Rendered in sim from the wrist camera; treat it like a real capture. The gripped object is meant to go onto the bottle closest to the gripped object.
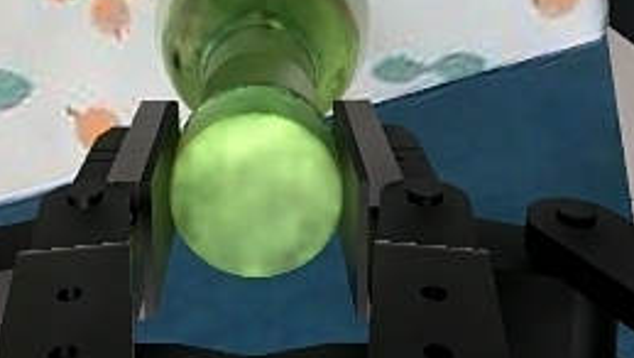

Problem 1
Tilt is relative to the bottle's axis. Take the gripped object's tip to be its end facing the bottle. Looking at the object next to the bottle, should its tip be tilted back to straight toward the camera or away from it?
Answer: Its tip should be tilted back toward the camera.
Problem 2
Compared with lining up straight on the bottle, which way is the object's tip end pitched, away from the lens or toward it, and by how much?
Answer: Away from the lens, 5°
